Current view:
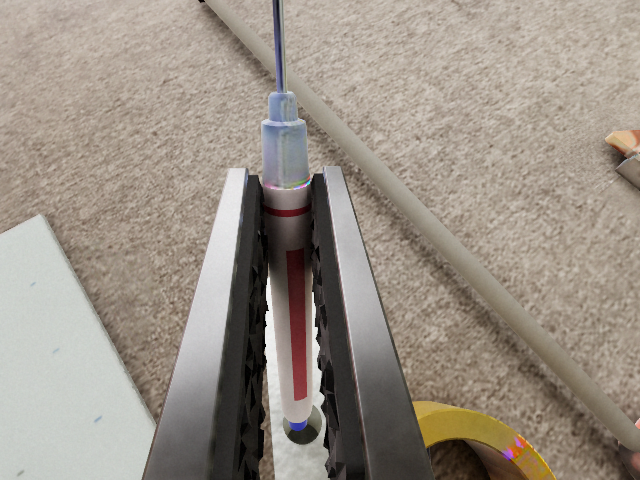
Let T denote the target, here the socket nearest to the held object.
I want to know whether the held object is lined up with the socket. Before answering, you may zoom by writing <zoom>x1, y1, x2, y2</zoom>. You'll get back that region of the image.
<zoom>200, 320, 350, 470</zoom>
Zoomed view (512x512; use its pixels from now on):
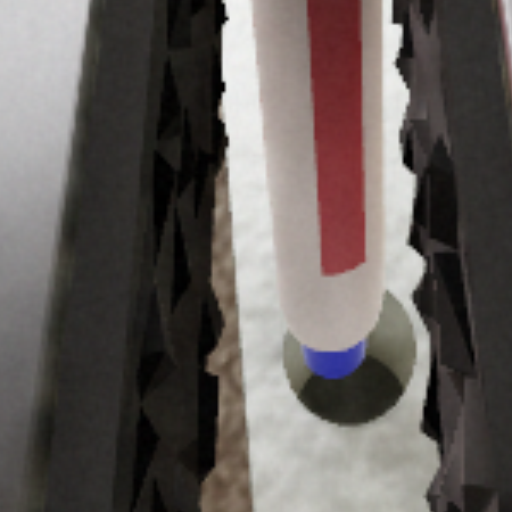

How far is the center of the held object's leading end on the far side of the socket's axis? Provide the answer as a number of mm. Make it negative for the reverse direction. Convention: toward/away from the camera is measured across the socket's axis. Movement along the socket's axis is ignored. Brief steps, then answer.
Leading end at (334, 350), socket at (349, 348)
Gap along the axis ≈ 1.1 mm
Pushed straight in, it lands at (334, 353)
Its miss has a component of 3.2 px to the near side
Scale that way ≈ 10.52 px/mm
Offset = 3.2 / 10.52 = 0.3 mm
=> -0.3

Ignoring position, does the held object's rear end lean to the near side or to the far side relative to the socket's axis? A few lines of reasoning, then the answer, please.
Leading end at (334, 350)
30 mm back along its center line: (325, 163)
If it were straight, that would be at (327, 241)
The difference has a component of 81.6 px to the far side
At about 11.52 px/mm, that's 81.6 / 11.52 = 7.1 mm
Its rear end leans asin(7.1 / 30) = 14° that way, so its leading end points to the near side
=> Far side

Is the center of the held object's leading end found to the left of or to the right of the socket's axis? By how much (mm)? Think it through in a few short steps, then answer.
Leading end at (334, 350), socket at (349, 348)
Gap along the axis ≈ 1.1 mm
Pushed straight in, it lands at (334, 353)
Its miss has a component of 15.4 px left
Scale that way ≈ 9.54 px/mm
Offset = 15.4 / 9.54 = 1.6 mm
=> Left, 1.6 mm

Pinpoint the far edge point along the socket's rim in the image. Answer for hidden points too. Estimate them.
(346, 278)

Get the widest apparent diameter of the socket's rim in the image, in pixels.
148 px

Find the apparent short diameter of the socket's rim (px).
133 px

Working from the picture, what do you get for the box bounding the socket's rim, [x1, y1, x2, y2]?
[282, 277, 416, 425]

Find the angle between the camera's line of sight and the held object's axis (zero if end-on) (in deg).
29°

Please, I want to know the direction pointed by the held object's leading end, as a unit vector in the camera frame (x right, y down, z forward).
[-0.01, 0.86, 0.51]
